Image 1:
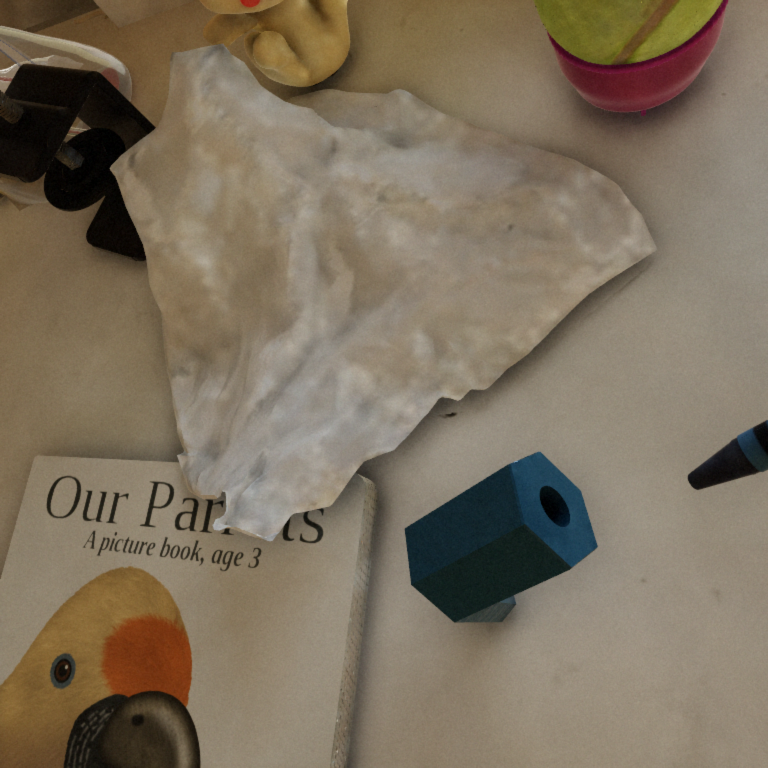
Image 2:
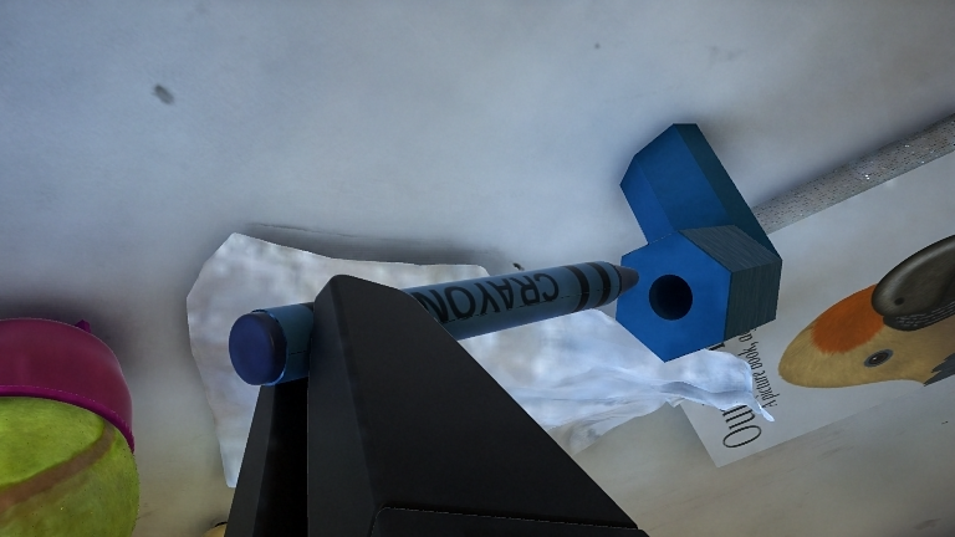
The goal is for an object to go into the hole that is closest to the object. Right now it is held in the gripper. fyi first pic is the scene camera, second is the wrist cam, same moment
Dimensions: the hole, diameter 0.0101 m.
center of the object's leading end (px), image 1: (691, 482)
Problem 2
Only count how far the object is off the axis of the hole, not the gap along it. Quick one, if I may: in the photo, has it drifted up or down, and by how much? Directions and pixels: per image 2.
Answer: Up, 5.7 mm
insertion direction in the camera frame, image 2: [0.59, -0.08, 0.80]
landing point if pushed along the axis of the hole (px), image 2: (690, 265)
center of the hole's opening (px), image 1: (554, 506)
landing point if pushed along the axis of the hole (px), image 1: (576, 539)
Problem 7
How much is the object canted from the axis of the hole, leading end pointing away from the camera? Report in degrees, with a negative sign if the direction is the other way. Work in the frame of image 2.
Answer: -1
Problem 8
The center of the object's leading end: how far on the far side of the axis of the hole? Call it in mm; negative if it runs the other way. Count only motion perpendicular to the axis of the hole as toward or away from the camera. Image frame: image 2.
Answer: -6.3
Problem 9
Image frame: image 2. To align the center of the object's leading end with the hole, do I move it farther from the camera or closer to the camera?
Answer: farther
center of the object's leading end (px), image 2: (631, 277)
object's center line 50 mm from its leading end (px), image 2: (465, 308)
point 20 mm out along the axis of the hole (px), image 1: (628, 466)
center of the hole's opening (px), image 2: (670, 297)
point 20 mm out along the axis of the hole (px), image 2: (630, 307)
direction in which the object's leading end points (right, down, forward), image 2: [0.60, -0.08, 0.79]
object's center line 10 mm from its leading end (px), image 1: (738, 459)
